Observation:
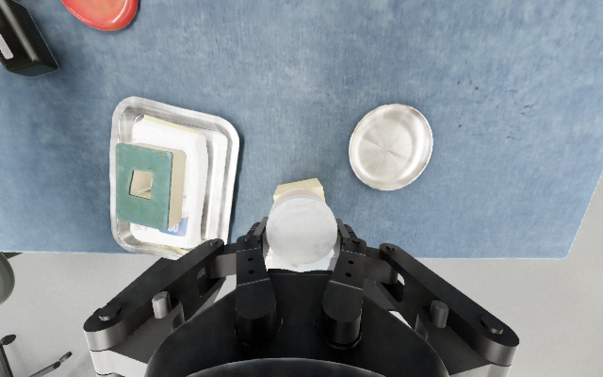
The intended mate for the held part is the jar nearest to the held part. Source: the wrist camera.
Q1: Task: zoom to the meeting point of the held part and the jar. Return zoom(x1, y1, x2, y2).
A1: zoom(190, 100, 390, 300)
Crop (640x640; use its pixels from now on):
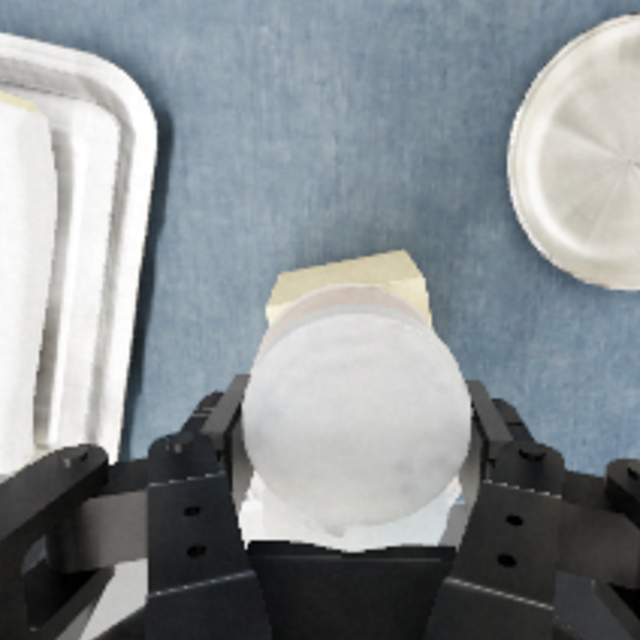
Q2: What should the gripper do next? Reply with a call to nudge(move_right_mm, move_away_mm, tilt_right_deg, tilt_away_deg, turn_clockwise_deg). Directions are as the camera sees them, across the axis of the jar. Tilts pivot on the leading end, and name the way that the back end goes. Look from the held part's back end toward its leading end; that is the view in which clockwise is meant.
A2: nudge(-2.5, 30.0, 3, 1, 0)
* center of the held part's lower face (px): (357, 407)
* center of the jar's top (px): (355, 511)
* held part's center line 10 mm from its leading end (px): (356, 426)
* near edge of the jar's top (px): (348, 425)
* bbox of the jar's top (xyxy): [260, 424, 449, 591]
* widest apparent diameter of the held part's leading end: 216 px
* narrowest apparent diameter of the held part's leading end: 199 px
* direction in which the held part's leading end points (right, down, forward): [0.01, -0.22, 0.97]
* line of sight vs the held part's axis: 25.0°
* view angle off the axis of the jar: 35.1°
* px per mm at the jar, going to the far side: 3.4
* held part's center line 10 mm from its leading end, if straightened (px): (359, 426)
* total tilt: 3.1°
